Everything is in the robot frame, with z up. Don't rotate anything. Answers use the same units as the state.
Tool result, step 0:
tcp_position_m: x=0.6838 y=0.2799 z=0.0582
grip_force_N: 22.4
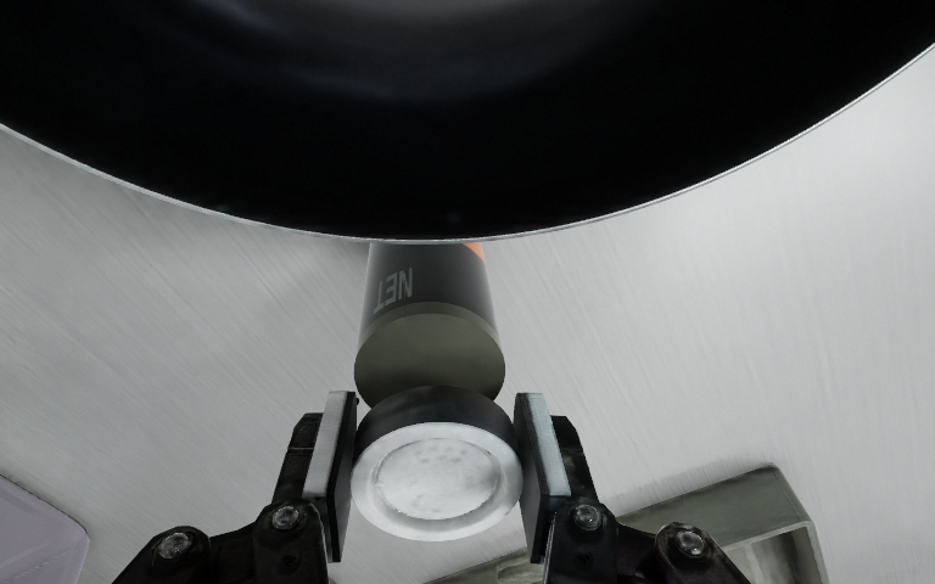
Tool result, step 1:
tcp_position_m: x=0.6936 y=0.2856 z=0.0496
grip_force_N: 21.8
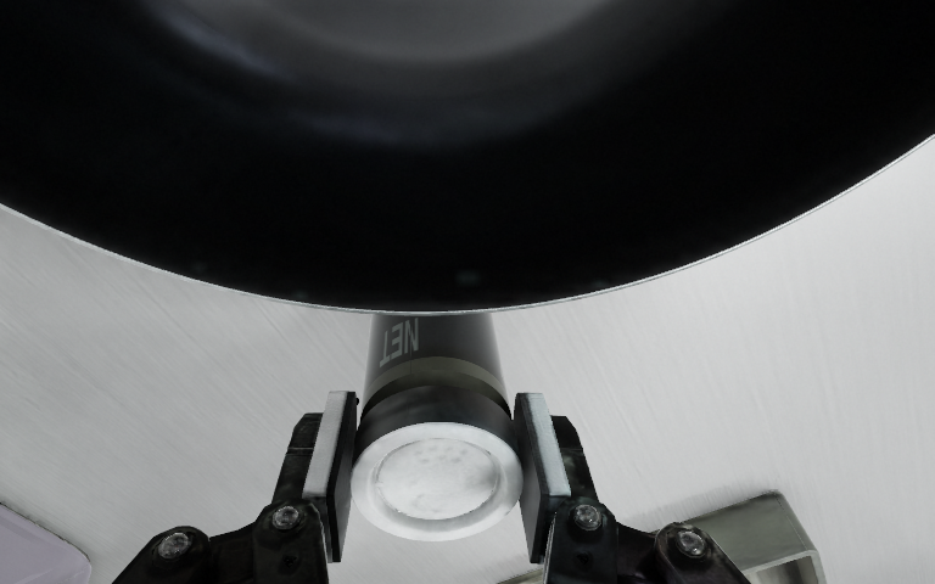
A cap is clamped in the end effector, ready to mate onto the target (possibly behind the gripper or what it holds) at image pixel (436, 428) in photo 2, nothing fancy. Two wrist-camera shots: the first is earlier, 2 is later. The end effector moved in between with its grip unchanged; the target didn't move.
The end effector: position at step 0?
x=0.6838 y=0.2799 z=0.0582
